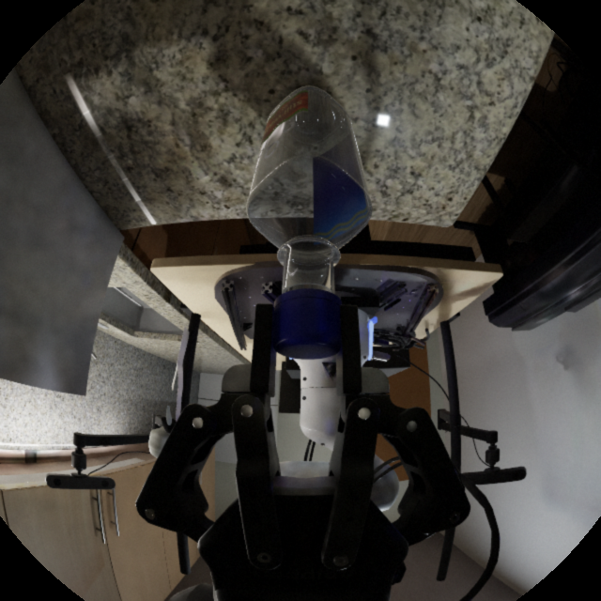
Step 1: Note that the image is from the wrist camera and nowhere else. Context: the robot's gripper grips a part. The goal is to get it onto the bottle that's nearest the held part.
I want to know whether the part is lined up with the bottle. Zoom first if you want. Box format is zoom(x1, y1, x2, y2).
zoom(250, 270, 360, 380)
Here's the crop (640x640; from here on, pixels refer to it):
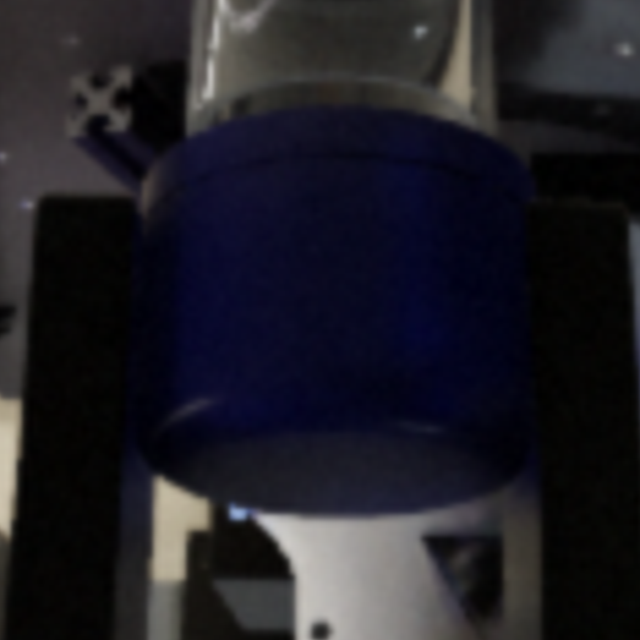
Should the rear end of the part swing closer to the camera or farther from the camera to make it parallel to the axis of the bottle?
Farther
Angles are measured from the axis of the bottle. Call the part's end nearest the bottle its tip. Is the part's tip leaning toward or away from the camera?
It's leaning away from the camera.
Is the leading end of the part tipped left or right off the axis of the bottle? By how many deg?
1 degree left
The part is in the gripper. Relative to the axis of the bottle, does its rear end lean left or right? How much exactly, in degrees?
1 degree right
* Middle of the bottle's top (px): (340, 138)
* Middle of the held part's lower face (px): (339, 200)
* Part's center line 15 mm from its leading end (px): (338, 383)
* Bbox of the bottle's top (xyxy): [188, 67, 497, 197]
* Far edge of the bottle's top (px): (340, 198)
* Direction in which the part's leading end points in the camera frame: [0.02, -0.89, 0.46]
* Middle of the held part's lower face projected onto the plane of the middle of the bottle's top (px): (341, 121)
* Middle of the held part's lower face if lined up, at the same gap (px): (339, 216)
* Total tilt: 4 degrees
